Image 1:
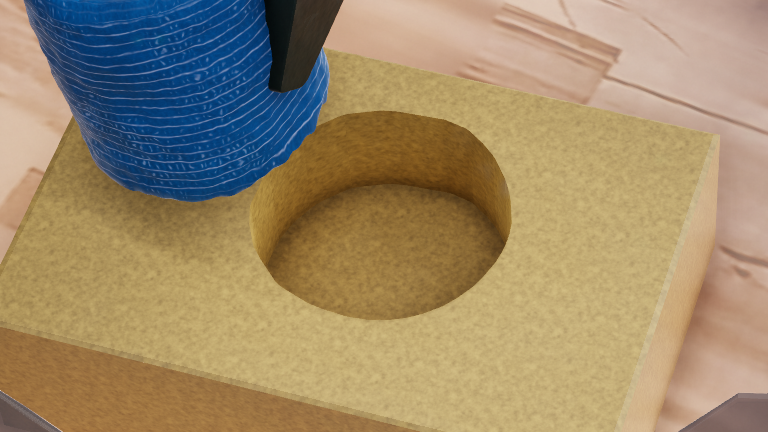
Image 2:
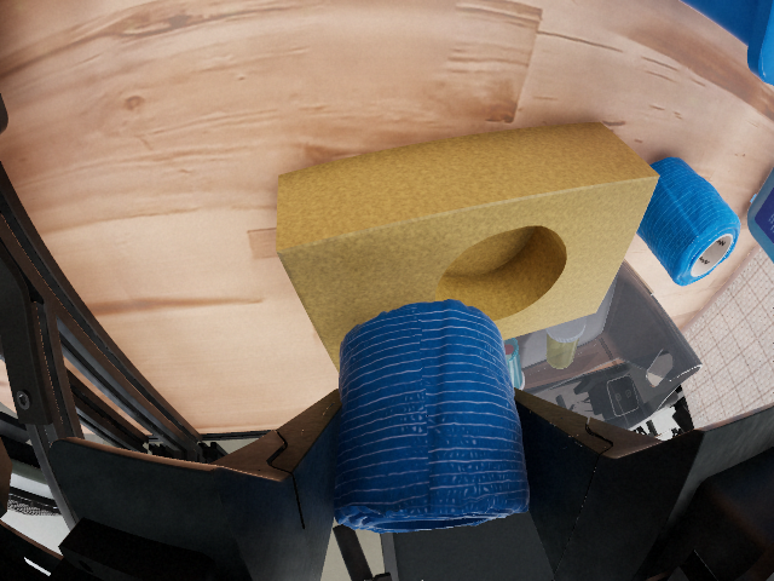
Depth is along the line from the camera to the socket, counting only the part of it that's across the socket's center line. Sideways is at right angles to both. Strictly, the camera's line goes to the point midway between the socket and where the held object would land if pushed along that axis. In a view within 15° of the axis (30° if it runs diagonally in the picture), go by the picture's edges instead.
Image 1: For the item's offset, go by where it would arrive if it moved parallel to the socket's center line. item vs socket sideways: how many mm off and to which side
30.5 mm, left
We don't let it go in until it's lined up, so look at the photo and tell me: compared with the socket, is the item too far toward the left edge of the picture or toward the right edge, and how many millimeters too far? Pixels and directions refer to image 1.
Toward the left edge, 30.5 mm
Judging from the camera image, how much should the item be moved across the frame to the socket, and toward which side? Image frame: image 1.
30.5 mm toward the right
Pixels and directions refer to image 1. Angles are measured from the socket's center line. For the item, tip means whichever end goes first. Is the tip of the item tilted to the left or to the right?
The tip is tilted to the right.
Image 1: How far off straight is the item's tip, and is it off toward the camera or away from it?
6.7°, toward the camera
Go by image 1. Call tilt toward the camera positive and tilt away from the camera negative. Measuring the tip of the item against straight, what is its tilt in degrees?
+6.7°
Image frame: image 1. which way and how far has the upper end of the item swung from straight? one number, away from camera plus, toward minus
+6.7°
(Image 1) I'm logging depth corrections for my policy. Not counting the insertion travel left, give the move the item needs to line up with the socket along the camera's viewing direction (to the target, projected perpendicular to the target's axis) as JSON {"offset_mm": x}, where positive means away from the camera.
{"offset_mm": -16.4}
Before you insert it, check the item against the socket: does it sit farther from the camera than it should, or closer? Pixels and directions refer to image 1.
Farther
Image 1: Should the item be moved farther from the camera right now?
No
